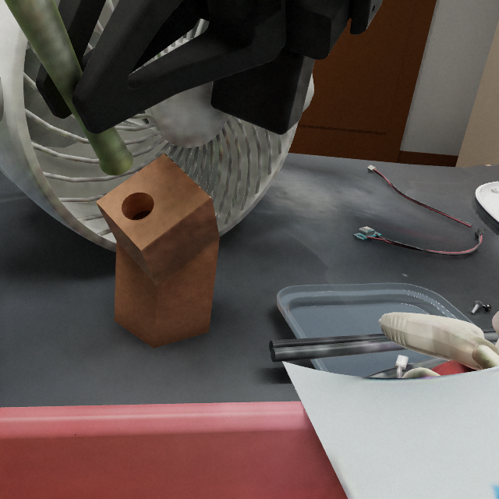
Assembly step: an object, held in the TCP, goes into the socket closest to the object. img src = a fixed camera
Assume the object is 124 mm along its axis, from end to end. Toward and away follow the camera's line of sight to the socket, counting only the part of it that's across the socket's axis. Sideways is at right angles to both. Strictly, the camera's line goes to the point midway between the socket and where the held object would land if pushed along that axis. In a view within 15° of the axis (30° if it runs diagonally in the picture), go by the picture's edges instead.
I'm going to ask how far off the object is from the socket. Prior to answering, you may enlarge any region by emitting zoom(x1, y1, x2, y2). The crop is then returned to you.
zoom(60, 120, 200, 260)
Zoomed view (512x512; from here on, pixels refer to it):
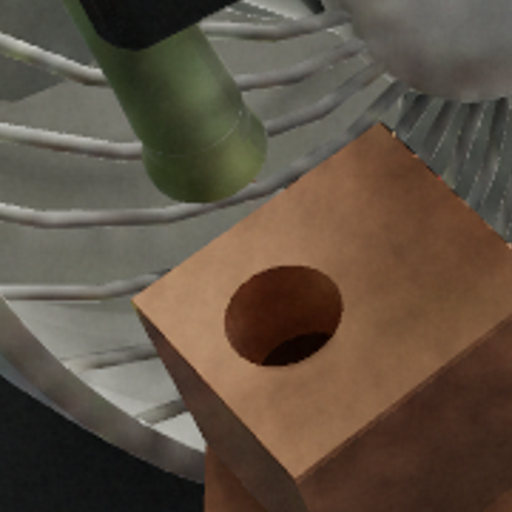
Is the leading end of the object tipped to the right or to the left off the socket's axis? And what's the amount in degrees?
3° right
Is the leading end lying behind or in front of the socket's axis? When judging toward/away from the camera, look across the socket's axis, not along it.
Behind
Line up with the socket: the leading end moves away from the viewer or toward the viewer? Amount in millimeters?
3.2 mm toward
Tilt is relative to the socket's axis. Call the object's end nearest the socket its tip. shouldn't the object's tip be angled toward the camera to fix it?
yes
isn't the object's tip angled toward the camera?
no
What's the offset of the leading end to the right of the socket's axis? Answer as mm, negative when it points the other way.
-0.4
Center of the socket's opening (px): (284, 315)
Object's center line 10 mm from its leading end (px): (180, 97)
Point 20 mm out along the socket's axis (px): (234, 197)
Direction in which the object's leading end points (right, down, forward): [0.07, 0.40, 0.91]
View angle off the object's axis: 36°
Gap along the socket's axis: 21.7 mm
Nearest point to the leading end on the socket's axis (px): (229, 186)
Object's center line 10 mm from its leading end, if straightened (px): (184, 91)
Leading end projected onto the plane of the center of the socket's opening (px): (269, 292)
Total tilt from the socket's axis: 4°
